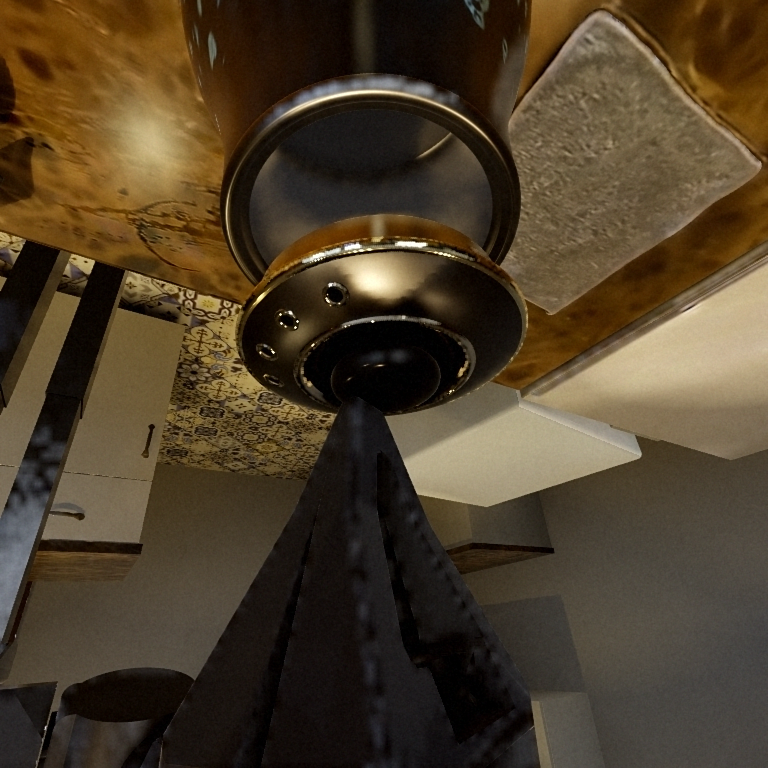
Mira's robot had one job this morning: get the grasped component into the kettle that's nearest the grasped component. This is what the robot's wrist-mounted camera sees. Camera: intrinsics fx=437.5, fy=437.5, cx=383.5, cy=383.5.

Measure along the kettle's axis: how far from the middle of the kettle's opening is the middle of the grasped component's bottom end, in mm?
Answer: 23.4 mm
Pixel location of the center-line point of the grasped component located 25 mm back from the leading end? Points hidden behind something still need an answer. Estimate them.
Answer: [386, 383]
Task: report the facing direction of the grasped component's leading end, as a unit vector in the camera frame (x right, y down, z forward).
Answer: [-0.07, -0.86, 0.50]
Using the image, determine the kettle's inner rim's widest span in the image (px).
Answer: 276 px
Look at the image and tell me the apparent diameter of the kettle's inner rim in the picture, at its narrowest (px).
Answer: 222 px
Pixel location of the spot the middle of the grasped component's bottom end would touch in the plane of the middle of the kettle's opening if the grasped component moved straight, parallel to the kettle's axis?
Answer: [376, 255]
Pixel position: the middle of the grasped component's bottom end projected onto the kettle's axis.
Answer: [377, 299]
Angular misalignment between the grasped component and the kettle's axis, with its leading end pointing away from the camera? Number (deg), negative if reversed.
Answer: -0.6
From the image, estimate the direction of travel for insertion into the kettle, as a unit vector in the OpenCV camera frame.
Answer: [-0.06, -0.86, 0.51]
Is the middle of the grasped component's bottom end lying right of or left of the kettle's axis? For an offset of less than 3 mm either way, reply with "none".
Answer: none
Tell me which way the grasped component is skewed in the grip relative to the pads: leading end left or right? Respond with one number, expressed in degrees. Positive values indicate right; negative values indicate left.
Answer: -1.2
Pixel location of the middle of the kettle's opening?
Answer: [373, 243]
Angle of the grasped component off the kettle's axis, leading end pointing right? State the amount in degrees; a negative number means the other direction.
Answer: -0.6
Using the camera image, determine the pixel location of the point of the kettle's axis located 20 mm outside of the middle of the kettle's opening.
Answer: [376, 290]
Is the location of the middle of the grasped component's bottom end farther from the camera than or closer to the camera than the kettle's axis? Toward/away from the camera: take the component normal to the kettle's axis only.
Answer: Farther
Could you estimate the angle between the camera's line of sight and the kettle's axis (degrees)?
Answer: 41.6°
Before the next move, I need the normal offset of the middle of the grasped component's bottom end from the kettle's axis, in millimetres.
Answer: 5.2 mm
